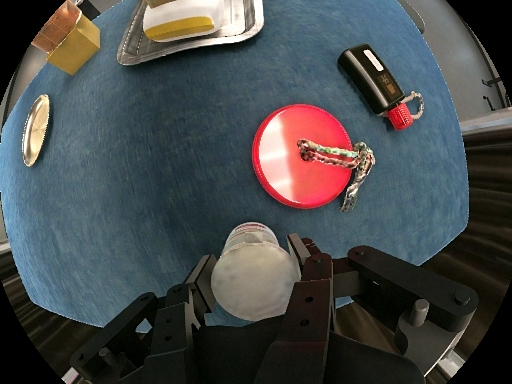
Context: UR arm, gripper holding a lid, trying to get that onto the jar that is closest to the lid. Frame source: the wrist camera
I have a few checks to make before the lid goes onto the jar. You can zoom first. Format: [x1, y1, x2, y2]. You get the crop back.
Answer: [200, 200, 340, 340]
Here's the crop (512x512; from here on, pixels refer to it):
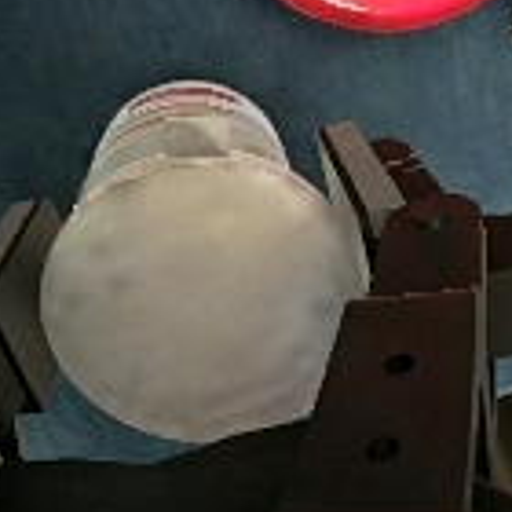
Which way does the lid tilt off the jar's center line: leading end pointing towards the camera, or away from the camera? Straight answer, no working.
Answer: Away
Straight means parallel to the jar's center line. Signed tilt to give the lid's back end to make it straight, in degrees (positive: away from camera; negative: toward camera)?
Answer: +4°
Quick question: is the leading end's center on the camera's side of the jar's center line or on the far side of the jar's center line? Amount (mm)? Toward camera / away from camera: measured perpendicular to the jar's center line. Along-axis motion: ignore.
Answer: Camera's side, 1.7 mm
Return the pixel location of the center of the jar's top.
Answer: [189, 240]
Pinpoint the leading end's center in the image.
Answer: [205, 291]
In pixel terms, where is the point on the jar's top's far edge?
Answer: [190, 337]
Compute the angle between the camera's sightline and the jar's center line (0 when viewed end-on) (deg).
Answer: 26°
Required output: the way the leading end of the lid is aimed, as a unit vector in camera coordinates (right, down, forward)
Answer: [0.04, 0.00, 1.00]
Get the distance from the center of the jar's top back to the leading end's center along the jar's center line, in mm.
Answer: 23.9 mm
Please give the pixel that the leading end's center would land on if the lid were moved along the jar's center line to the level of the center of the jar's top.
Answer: [203, 232]
